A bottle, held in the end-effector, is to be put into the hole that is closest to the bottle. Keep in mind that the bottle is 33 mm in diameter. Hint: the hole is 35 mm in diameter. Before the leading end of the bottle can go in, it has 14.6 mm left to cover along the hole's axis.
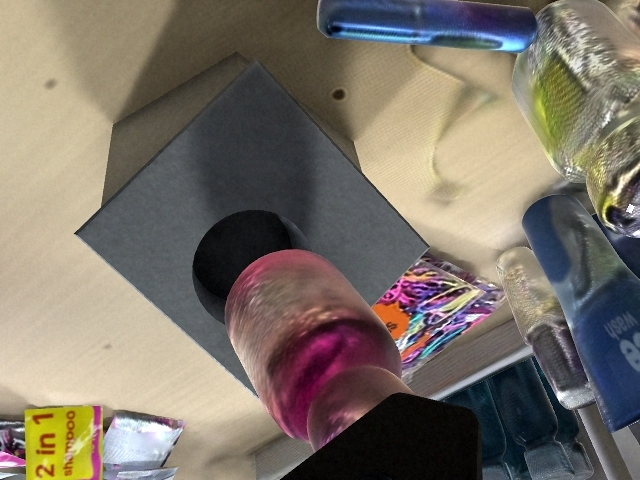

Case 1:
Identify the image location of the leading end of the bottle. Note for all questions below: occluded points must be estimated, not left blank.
[283, 302]
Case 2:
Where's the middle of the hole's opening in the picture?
[254, 271]
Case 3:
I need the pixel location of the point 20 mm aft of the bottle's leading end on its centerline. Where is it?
[306, 337]
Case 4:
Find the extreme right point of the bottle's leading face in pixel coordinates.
[337, 296]
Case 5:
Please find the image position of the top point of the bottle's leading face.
[286, 247]
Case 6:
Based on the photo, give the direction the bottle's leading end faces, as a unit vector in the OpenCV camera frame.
[-0.33, -0.32, 0.89]
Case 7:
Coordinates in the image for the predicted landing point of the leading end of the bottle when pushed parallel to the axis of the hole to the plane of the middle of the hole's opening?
[275, 291]
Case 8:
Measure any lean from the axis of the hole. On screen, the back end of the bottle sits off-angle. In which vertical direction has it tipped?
Down
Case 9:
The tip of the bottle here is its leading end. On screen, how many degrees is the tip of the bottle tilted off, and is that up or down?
12°, up
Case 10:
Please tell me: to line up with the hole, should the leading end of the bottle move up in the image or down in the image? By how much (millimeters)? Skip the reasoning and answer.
6 mm up
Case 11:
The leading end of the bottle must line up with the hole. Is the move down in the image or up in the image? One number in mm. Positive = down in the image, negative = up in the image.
-6
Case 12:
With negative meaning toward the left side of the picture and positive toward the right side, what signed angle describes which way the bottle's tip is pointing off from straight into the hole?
-7°
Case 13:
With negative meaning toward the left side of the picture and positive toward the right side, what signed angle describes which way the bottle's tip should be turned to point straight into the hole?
+7°
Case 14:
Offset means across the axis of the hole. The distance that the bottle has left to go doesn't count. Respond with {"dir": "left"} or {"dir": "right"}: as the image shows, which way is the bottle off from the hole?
{"dir": "right"}
